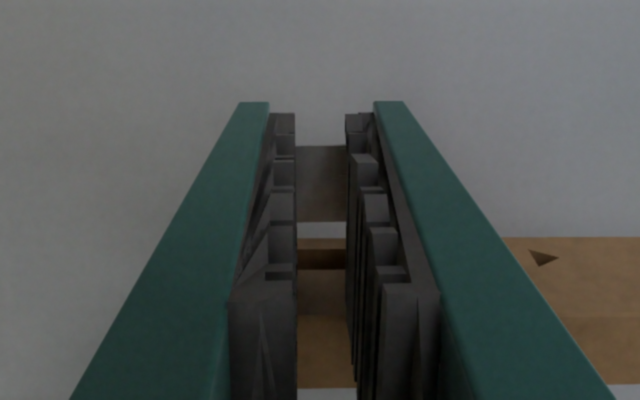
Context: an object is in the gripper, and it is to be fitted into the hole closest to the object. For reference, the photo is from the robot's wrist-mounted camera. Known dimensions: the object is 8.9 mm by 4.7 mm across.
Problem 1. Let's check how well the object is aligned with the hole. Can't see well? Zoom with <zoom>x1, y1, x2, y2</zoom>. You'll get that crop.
<zoom>220, 110, 420, 310</zoom>
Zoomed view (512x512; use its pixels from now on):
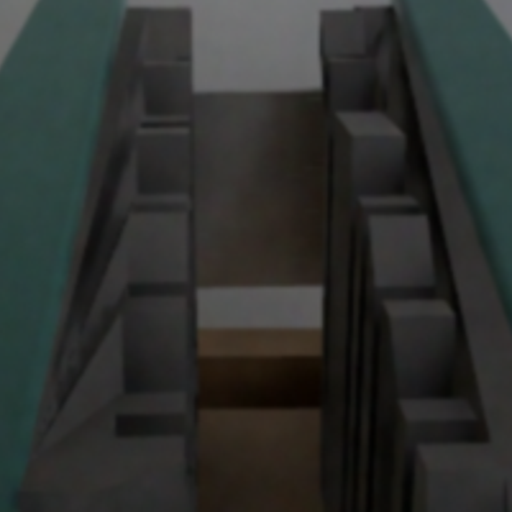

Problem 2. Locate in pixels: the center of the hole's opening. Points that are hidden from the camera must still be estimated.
x=251, y=381

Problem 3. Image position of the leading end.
x=250, y=262

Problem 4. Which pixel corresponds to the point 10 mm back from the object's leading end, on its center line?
x=251, y=122

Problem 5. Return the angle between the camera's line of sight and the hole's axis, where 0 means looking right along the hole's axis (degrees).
55.6

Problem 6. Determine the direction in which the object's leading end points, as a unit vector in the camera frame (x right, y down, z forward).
[0.00, 0.79, 0.61]

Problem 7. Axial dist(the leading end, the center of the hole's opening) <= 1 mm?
no

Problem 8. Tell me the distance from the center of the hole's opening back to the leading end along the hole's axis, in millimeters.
7

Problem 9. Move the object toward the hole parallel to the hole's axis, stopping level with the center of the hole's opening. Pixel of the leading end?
x=249, y=361

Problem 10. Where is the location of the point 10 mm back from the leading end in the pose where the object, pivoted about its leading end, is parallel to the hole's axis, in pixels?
x=252, y=108

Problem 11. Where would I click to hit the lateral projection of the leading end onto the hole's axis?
x=252, y=281

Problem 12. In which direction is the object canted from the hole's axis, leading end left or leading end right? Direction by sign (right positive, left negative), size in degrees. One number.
0.5

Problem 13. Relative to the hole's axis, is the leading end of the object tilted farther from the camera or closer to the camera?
farther

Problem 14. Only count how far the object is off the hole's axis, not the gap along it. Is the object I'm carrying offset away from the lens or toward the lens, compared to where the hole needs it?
It's offset away from the lens.

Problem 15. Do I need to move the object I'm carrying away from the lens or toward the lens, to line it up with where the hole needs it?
I need to move it toward the lens.

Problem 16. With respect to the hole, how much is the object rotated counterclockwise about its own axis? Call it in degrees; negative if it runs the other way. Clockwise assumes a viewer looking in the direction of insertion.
0.4

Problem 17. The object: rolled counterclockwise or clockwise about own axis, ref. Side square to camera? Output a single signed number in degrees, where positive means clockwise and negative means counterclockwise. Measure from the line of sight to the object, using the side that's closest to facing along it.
-1.9
